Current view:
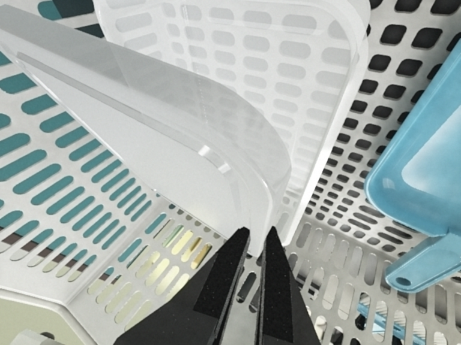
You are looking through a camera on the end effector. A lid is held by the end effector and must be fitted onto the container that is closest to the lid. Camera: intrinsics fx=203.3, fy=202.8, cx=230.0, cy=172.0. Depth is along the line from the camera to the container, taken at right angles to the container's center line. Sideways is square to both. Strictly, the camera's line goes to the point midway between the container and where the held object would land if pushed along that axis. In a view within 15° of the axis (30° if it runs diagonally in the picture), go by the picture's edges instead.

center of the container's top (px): (213, 156)
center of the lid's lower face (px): (180, 175)
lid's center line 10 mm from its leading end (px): (171, 185)
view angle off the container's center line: 59 degrees
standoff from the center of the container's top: 22 mm
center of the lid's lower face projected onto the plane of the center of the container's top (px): (198, 156)
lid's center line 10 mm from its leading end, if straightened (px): (171, 184)
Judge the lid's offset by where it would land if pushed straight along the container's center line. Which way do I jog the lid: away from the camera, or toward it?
toward
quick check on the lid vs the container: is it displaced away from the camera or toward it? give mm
away from the camera, 16 mm
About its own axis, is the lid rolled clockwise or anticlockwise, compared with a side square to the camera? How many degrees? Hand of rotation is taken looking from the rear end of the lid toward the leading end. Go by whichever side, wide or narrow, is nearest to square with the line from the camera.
anticlockwise, 31 degrees
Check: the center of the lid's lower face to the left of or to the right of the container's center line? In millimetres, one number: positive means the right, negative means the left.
-8
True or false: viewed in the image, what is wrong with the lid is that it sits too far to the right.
False
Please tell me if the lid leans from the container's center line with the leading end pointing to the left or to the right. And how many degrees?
left, 5 degrees
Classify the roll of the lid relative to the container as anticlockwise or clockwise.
clockwise
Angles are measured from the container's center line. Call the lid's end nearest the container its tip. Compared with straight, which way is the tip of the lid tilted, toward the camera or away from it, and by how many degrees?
Toward the camera, 9°
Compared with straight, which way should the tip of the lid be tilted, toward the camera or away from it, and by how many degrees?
Away from the camera, 9°
